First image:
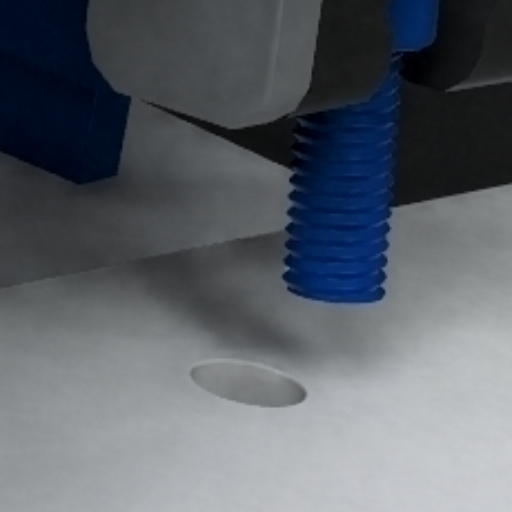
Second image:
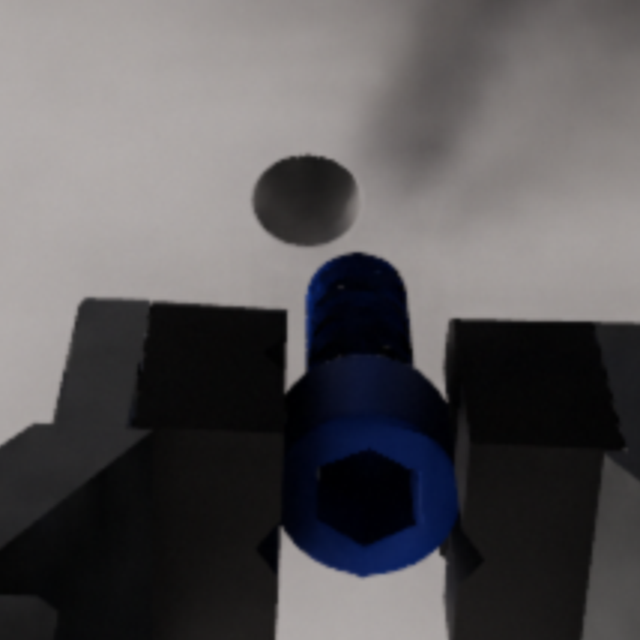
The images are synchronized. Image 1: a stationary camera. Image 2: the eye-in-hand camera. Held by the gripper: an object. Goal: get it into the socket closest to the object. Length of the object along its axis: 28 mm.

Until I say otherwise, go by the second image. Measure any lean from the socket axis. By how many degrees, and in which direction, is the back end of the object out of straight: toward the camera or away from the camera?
9°, toward the camera
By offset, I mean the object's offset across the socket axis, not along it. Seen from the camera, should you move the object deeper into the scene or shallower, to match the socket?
Shallower
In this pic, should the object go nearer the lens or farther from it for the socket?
Nearer
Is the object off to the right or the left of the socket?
It's off to the right.
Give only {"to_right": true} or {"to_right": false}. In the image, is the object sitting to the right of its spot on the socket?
{"to_right": true}
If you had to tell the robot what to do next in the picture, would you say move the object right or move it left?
I'd say move it left.
